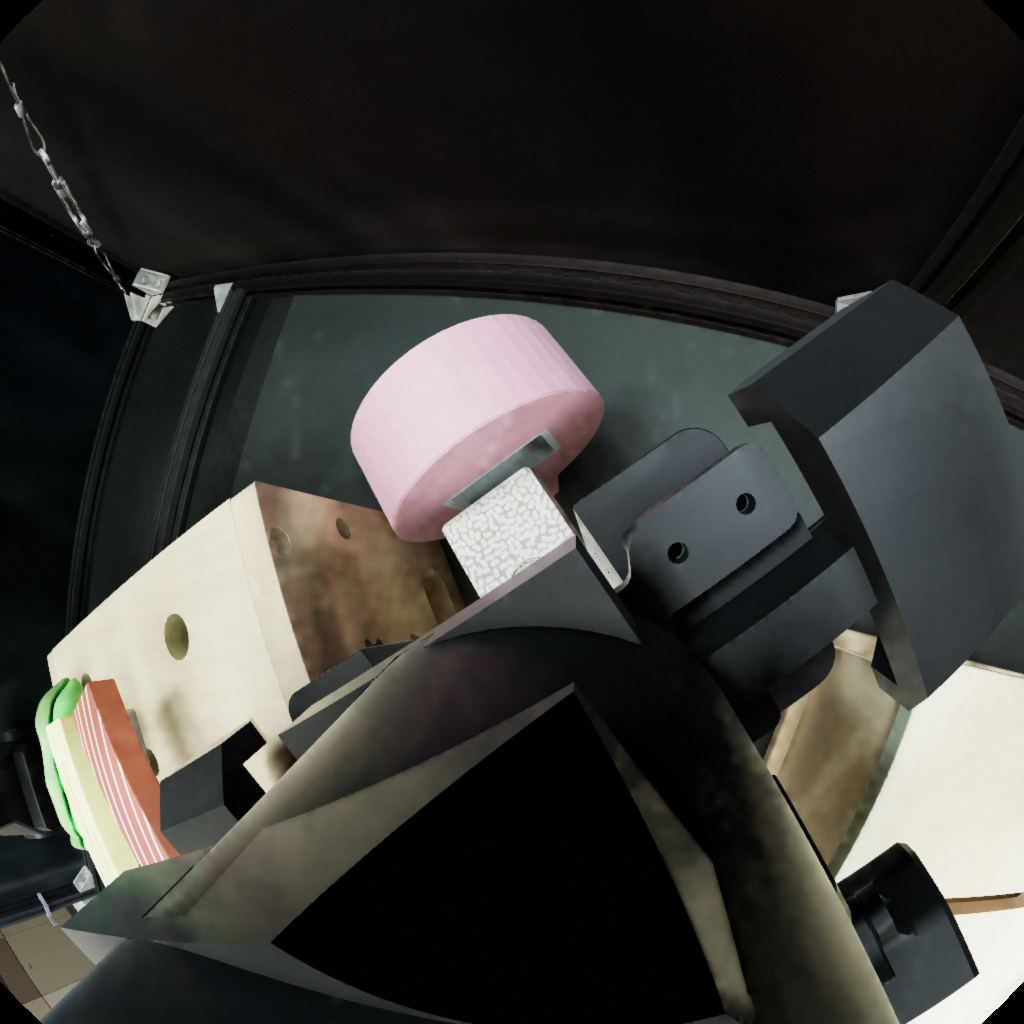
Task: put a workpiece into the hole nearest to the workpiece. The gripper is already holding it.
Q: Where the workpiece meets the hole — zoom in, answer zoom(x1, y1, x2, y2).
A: zoom(370, 350, 610, 590)
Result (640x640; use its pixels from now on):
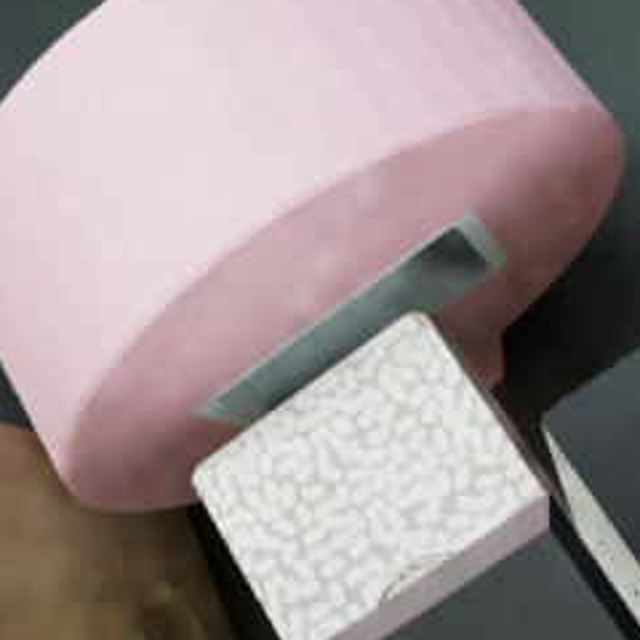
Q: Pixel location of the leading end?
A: (329, 407)
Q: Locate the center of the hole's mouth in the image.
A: (358, 331)
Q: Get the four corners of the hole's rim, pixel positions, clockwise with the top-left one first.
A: (213, 401), (456, 224), (491, 268), (275, 424)
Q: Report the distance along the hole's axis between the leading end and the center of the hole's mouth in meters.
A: 0.0054 m
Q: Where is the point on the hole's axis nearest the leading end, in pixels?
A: (380, 364)
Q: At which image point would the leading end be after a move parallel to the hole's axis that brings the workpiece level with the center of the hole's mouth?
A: (308, 374)
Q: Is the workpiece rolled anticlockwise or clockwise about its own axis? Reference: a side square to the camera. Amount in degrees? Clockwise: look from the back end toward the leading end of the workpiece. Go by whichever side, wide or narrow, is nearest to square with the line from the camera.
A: 9.7° anticlockwise
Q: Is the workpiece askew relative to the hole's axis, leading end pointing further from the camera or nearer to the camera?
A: Further
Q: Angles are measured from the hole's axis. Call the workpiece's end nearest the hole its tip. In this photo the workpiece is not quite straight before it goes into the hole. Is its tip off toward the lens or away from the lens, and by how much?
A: Away from the lens, 5.5°
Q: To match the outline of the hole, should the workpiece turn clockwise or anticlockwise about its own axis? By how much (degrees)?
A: 1.4° anticlockwise
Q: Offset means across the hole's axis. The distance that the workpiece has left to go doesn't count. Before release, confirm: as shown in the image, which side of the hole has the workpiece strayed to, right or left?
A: Left
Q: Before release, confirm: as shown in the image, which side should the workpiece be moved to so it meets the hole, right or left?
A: Right
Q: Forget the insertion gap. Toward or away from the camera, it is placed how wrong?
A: Too far away from the camera
